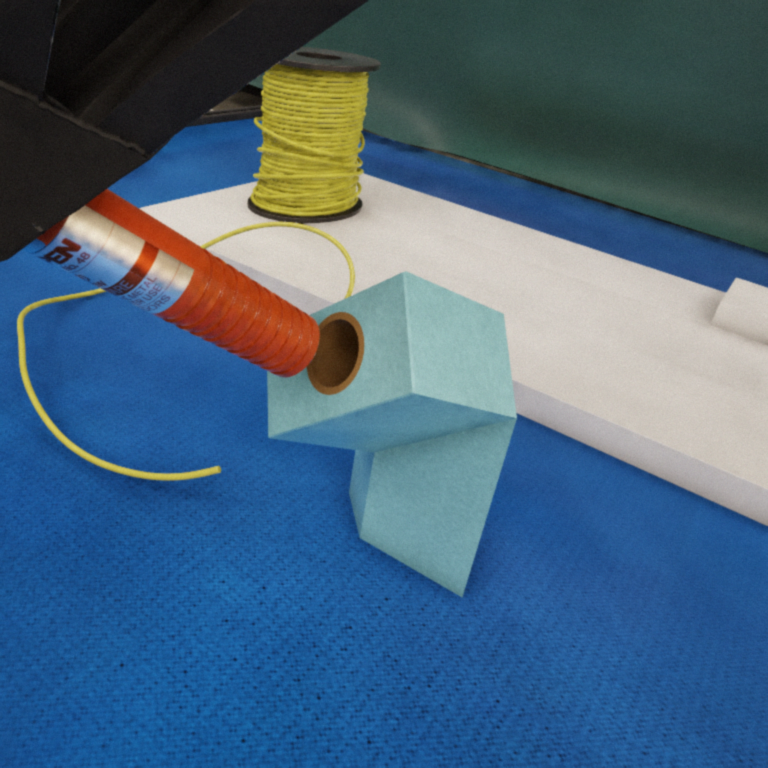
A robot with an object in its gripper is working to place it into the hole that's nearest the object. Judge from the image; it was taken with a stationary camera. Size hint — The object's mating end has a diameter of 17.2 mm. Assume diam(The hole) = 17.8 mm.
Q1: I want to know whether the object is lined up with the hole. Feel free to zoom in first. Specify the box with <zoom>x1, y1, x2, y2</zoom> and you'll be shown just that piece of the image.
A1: <zoom>10, 90, 460, 540</zoom>
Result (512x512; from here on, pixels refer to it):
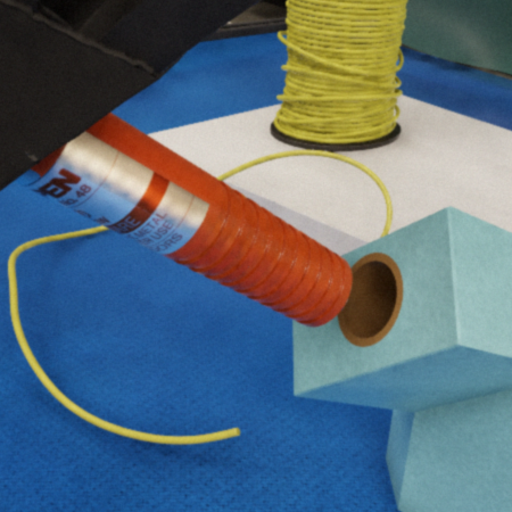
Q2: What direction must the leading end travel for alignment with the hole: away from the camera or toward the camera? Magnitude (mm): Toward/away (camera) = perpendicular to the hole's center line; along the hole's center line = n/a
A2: Toward, 2 mm
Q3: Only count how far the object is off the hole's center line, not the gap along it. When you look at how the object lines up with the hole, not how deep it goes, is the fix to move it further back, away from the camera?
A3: No
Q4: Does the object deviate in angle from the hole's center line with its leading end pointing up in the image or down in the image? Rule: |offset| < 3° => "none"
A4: Down
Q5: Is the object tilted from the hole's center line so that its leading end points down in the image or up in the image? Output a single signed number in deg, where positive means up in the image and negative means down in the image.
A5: -11
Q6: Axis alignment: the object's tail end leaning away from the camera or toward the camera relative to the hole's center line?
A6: Toward
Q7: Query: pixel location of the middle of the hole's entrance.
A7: [368, 299]
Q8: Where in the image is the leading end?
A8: [324, 292]
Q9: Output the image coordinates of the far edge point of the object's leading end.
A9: [300, 285]
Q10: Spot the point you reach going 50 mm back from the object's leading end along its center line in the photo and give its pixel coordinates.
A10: [127, 181]
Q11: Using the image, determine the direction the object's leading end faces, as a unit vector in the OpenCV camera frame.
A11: [0.57, 0.33, 0.75]
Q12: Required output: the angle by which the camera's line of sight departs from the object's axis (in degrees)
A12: 49°
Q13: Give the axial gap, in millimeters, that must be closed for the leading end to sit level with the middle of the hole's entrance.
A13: 11 mm
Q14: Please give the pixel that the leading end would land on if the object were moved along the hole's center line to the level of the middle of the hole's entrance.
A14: [361, 301]
